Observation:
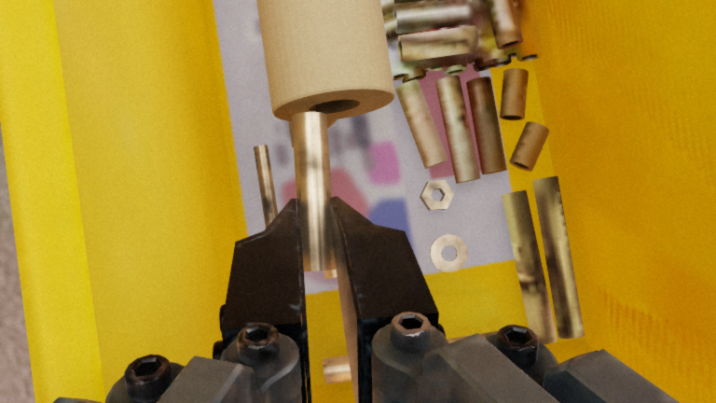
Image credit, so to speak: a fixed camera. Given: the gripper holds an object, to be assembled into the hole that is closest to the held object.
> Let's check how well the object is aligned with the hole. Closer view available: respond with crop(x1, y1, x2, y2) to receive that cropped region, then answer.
crop(210, 90, 400, 280)
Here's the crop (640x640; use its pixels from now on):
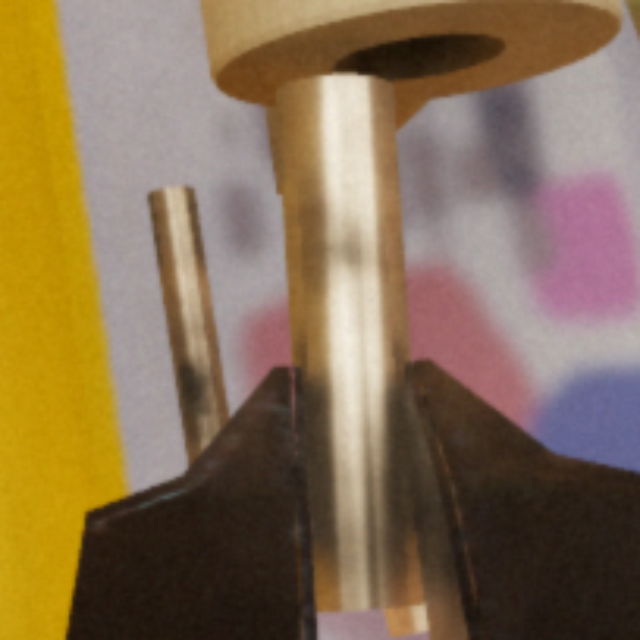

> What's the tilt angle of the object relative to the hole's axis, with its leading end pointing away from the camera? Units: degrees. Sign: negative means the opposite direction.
1

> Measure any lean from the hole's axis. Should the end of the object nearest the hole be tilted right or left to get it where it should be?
left

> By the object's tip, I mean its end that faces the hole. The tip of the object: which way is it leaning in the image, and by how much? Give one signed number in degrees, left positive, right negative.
-5°

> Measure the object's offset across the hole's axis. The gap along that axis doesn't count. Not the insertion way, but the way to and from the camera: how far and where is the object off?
5 mm too close to the camera

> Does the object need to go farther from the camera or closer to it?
Farther from the camera, by 5 mm.
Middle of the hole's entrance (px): (419, 58)
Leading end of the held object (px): (334, 88)
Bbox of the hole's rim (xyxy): [330, 33, 507, 81]
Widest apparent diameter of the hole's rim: 178 px
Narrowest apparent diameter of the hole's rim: 41 px
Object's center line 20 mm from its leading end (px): (351, 366)
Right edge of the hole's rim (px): (507, 46)
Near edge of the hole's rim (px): (418, 36)
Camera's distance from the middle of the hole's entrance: 14.4 cm
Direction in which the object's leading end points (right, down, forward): [-0.07, -0.99, 0.08]
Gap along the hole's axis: 2 mm
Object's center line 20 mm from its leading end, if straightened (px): (374, 364)
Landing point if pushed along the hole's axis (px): (329, 56)
